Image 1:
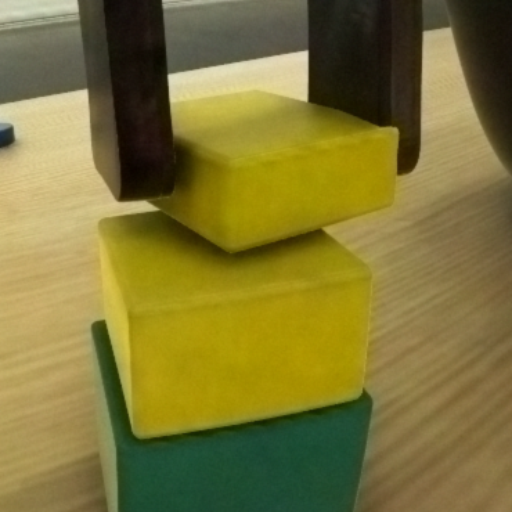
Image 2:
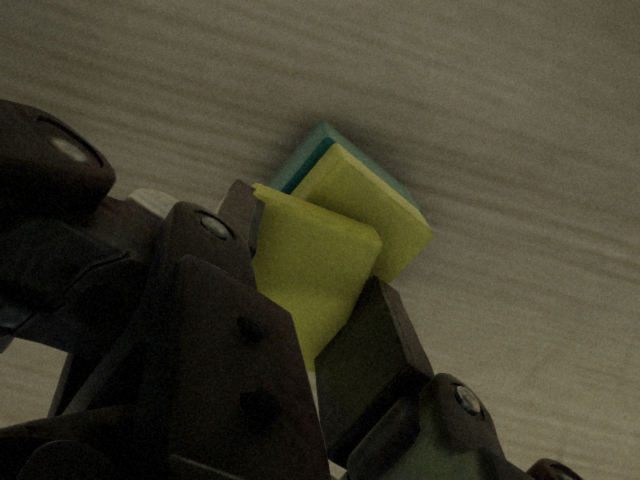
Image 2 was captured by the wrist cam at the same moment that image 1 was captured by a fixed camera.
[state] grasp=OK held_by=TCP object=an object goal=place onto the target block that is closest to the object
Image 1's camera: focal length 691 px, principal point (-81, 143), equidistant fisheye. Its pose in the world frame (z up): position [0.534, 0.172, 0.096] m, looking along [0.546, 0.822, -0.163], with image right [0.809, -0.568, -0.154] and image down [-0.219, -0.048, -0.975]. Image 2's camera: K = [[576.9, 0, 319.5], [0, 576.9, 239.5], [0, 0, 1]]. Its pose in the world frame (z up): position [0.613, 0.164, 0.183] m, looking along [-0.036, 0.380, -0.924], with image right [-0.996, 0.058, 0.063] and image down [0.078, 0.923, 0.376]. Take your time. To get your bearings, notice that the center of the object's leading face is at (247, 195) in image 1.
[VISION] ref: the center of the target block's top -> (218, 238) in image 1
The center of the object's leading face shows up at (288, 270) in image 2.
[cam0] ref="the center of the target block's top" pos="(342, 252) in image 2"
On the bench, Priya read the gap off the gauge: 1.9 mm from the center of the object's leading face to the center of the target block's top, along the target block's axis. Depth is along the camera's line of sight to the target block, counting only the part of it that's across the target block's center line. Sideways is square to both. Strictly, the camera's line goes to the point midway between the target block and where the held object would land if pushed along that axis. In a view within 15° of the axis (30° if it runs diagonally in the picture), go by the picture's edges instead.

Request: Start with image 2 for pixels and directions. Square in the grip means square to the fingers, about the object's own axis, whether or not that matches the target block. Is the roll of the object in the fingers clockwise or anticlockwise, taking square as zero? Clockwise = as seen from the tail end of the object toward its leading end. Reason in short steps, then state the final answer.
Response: Across its leading end, its midline runs from (227, 249) to (347, 291)
Square in the fingers, that would run from (235, 234) to (338, 305)
So it's rolled about 15° anticlockwise
Answer: anticlockwise

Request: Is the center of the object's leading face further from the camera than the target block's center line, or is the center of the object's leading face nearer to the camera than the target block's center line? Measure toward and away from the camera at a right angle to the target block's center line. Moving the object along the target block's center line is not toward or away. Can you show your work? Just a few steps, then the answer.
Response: Image 2: leading end at (288, 270), target block at (342, 252)
Image 1: leading end at (247, 195), target block at (218, 238)
Let g be the gap along the axis, d the offset away from image 2's camera, and s the offset to the right in image 2
s ≈ -12.2 mm
In image 2 it looks 1.0 mm out along the axis: 0.41 g + 0.91 d + 0.11 s = 1.0
In image 1 it looks 5.8 mm out along the axis: 0.94 g + 0.16 d - 0.3 s = 5.8
Solving: g = 2.0 mm, d = 1.7 mm
Answer: further

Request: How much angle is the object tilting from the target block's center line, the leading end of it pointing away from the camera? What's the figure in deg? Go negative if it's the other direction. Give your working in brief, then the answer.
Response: If it were straight, the object would be seen about 25° from end-on
It's seen about 21° from end-on
Its tail end leans 25 - 21 = 4° nearer to the camera, so its leading end points further from the camera
Answer: 4

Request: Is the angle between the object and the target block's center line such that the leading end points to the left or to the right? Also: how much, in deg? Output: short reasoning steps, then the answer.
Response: Leading end at (288, 270)
10 mm back along its center line: (289, 288)
If it were straight, that would be at (288, 291)
The difference has a component of 0.6 px to the right
At about 4.95 px/mm, that's 0.6 / 4.95 = 0.1 mm
Its tail end leans asin(0.1 / 10) = 1° that way, so its leading end points to the left
Answer: left, 1°

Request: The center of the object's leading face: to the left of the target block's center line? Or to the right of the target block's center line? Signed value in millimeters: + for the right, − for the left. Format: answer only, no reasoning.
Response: -12.2

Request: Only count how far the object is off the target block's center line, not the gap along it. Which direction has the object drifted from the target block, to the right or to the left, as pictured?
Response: It has drifted to the left.

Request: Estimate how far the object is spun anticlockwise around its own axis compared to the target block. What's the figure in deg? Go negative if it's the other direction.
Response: 17

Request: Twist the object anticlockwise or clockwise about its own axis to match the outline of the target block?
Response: clockwise

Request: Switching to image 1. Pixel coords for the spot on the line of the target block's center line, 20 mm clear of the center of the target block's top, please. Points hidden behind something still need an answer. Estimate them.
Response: (208, 77)

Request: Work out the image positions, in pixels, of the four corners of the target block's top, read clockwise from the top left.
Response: (95, 216), (277, 190), (378, 266), (127, 308)

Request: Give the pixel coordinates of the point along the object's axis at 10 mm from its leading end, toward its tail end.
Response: (247, 124)

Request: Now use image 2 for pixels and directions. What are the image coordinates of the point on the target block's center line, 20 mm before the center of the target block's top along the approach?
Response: (352, 294)

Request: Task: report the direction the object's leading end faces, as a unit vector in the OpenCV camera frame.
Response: [-0.07, -0.31, 0.95]

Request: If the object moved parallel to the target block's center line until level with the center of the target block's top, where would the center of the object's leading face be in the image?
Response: (288, 267)

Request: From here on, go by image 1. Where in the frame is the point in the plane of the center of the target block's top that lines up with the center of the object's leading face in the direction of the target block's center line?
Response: (247, 208)

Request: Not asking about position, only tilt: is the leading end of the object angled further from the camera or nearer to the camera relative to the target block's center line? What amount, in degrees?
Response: further, 3°

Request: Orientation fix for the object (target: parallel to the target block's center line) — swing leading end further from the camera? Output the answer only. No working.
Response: no
